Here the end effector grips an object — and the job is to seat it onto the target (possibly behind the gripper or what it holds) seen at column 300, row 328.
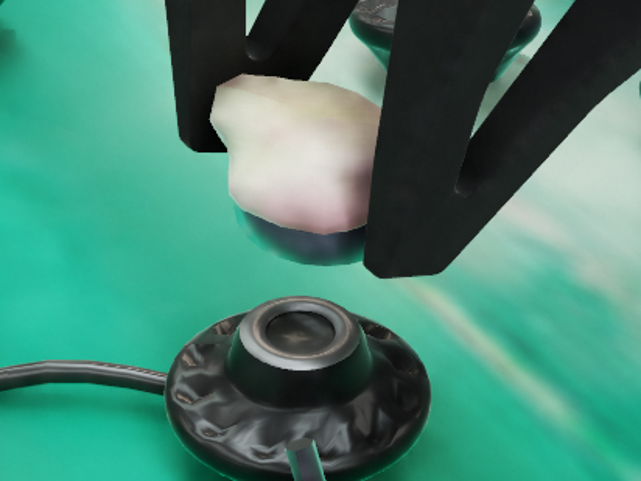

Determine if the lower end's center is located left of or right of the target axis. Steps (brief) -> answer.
Lower end at (322, 209), target at (300, 328)
Gap along the axis ≈ 19.8 mm
Pushed straight on, it lands at (320, 317)
Its miss has a component of 19.8 px right
Scale that way ≈ 6.73 px/mm
Offset = 19.8 / 6.73 = 2.9 mm
=> right
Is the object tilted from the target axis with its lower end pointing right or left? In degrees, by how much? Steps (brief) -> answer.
Lower end at (322, 209)
10 mm back along its center line: (324, 153)
If it were straight, that would be at (324, 149)
The difference has a component of 0.2 px right
At about 7.25 px/mm, that's 0.2 / 7.25 = 0.0 mm
Its back end leans asin(0.0 / 10) = 0° that way
=> 0°
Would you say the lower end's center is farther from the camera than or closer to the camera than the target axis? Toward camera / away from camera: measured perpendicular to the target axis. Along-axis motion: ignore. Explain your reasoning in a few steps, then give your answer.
Lower end at (322, 209), target at (300, 328)
Gap along the axis ≈ 19.8 mm
Pushed straight on, it lands at (320, 317)
Its miss has a component of 11.4 px farther from the camera
Scale that way ≈ 4.11 px/mm
Offset = 11.4 / 4.11 = 2.8 mm
=> farther
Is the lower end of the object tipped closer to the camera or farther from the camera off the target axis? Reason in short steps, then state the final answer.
If it were straight, the object would be seen about 56° from end-on
It's seen about 51° from end-on
Its back end leans 56 - 51 = 5° closer to the camera, so its lower end points farther from the camera
=> farther
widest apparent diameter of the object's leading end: 176 px
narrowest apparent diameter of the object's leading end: 110 px
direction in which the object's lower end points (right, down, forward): [-0.13, 0.70, 0.70]
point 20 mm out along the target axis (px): (301, 218)
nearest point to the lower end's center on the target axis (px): (301, 219)
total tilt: 5°
